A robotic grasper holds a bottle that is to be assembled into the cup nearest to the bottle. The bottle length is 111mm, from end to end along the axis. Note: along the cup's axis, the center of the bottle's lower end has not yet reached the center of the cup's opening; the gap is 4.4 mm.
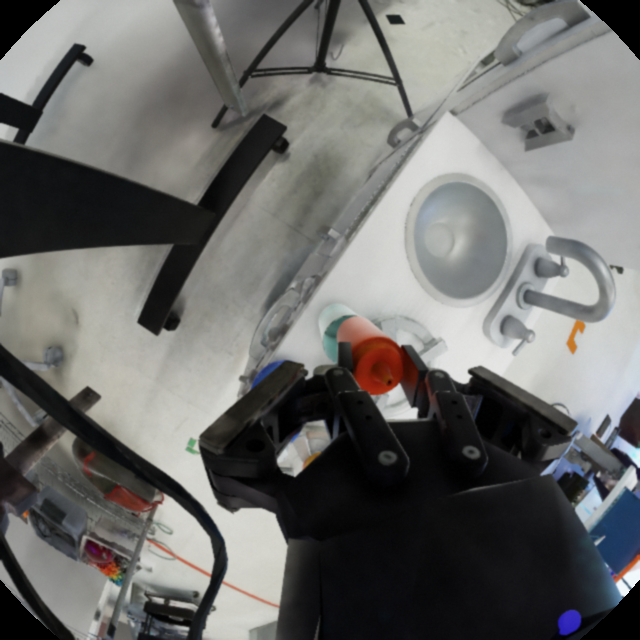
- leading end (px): (356, 336)
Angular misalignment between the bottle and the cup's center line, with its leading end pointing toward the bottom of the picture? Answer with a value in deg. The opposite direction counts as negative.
6
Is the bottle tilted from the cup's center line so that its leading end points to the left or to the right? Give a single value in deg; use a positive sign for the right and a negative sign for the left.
6
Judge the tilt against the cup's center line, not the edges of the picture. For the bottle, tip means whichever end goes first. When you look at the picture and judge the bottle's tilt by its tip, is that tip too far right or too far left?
The tip is too far right.
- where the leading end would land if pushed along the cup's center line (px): (355, 334)
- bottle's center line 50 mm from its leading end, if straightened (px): (373, 358)
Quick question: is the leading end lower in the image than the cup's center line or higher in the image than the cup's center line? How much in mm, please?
higher, 5.9 mm
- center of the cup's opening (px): (349, 341)
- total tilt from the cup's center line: 8 degrees
